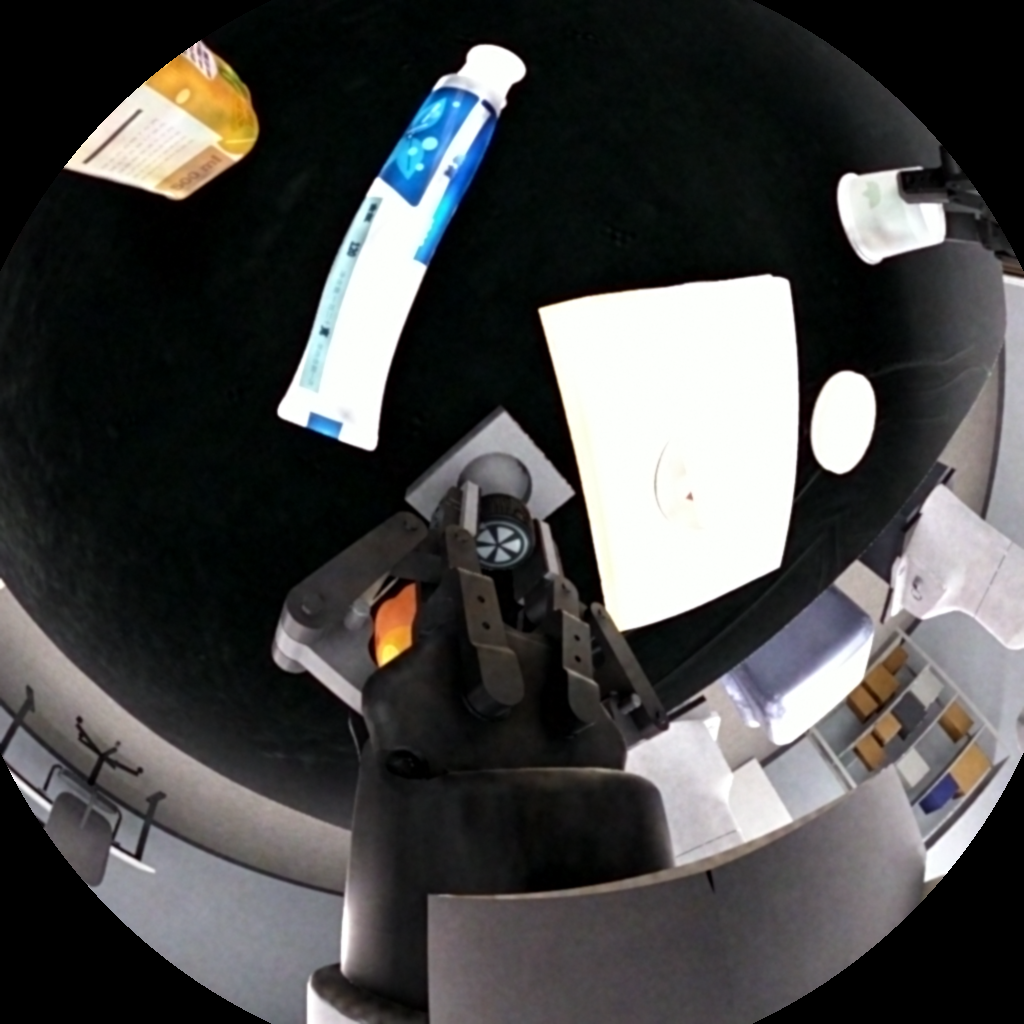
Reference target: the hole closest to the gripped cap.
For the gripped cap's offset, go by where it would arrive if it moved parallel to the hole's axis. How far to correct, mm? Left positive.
-3.2 mm
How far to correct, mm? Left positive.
-3.2 mm
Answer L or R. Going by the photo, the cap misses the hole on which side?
L
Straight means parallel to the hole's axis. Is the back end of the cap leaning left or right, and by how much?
Left, 9°
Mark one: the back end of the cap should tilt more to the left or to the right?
right
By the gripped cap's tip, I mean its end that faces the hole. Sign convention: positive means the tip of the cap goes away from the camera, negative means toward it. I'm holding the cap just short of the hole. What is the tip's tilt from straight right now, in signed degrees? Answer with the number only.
-7
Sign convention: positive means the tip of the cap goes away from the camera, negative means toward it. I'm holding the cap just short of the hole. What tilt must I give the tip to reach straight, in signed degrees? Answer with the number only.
7
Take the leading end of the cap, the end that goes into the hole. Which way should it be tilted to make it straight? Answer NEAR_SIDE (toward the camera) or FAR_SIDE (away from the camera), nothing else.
FAR_SIDE
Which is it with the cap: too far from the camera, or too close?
Too far from the camera, 9.6 mm.
